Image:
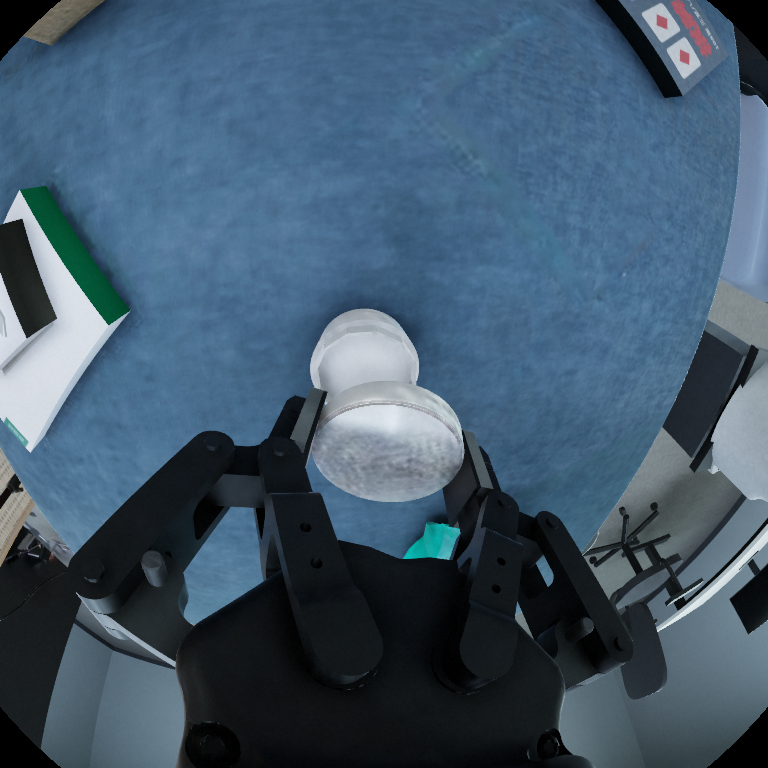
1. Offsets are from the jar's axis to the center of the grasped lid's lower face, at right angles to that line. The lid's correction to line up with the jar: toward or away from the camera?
Toward
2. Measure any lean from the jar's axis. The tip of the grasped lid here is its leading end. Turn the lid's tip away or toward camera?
away
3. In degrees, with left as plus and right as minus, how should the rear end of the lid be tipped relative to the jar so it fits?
-8°
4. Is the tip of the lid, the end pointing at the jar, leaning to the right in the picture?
Yes
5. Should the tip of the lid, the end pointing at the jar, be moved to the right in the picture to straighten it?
No
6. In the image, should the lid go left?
Yes
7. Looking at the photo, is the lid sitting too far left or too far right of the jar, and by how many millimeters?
Too far right, 7.1 mm
